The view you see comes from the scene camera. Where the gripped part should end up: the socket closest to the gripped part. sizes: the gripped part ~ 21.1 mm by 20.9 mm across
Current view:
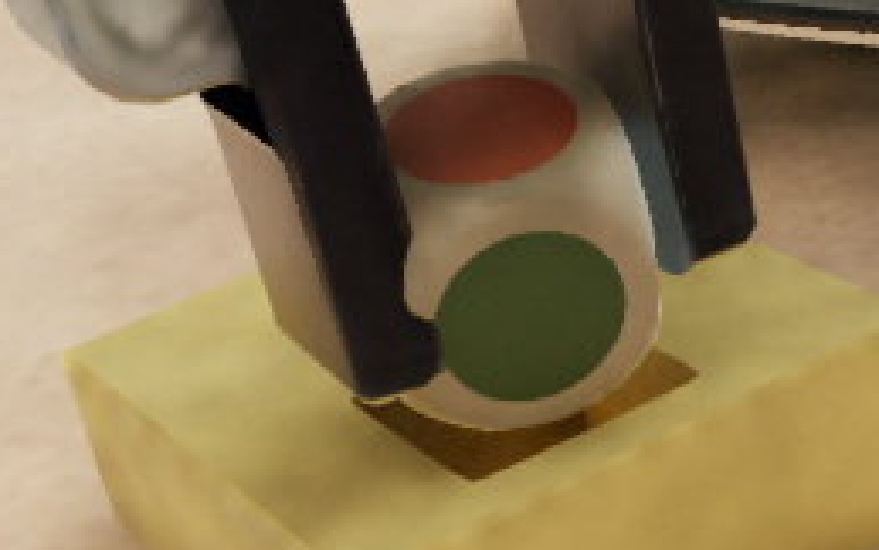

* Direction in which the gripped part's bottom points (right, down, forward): [0.12, 0.71, 0.69]
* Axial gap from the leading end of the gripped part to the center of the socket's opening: 3.1 mm

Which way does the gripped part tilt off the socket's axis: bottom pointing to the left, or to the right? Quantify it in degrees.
4 degrees left
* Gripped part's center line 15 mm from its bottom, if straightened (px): (476, 182)

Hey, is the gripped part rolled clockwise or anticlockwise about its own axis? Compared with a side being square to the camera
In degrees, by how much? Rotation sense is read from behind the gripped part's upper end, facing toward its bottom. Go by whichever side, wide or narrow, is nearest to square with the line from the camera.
9 degrees anticlockwise

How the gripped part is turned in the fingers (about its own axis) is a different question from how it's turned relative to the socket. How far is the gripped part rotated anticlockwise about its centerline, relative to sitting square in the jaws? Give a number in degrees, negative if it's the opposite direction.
-14

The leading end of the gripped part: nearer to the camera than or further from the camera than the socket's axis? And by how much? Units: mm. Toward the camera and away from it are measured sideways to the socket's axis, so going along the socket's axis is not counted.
0.0 mm

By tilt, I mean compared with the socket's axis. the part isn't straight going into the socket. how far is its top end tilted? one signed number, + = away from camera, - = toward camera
-12°
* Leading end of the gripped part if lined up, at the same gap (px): (513, 353)
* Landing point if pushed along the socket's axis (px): (522, 386)
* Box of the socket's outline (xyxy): [343, 300, 707, 485]
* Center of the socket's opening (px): (520, 387)
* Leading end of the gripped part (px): (515, 353)

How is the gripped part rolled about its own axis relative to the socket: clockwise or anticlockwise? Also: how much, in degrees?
18 degrees clockwise
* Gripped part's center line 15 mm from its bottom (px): (492, 197)
